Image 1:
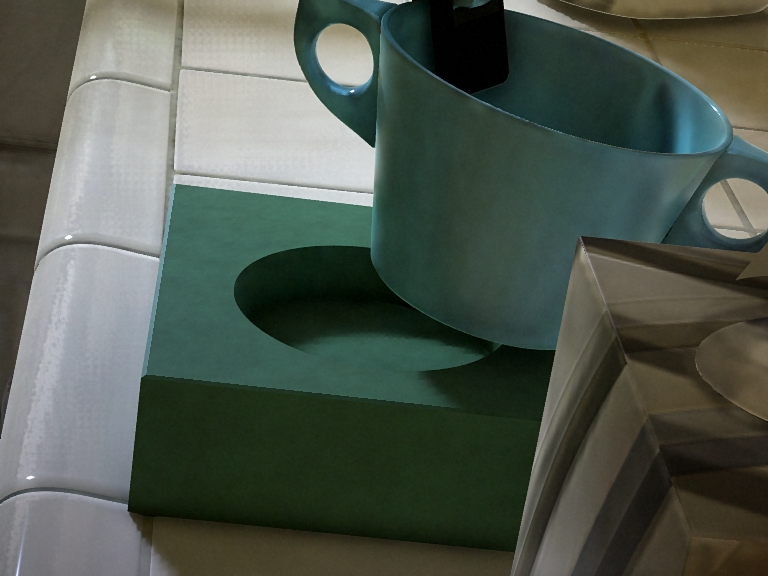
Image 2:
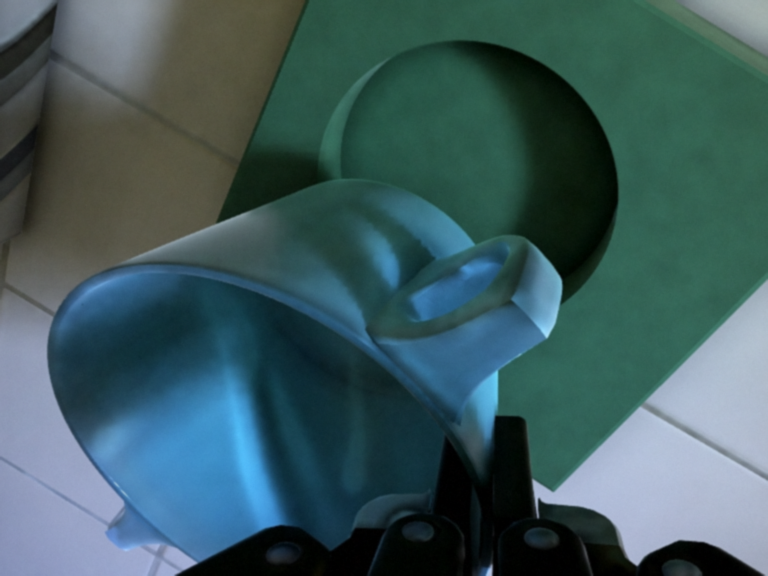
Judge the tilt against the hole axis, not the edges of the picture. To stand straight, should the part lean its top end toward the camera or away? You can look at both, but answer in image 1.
toward
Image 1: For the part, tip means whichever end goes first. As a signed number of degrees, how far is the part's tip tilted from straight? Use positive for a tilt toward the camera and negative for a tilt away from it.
+2°
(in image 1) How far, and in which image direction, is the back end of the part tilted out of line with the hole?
9° to the right
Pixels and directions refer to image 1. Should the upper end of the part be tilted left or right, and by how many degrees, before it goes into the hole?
Left, 9 degrees
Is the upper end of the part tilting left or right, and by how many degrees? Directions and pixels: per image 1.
Right, 9 degrees
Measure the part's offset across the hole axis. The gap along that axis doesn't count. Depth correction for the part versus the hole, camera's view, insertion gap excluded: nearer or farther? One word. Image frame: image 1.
farther
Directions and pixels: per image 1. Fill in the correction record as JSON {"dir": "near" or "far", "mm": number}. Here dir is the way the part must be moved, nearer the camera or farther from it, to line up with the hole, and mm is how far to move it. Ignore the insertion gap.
{"dir": "far", "mm": 1.8}
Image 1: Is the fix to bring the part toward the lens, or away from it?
Away from the lens, 1.8 mm.
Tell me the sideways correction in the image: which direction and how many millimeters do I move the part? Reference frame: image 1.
Left, 30.0 mm
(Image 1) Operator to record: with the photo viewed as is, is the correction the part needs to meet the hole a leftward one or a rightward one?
Leftward
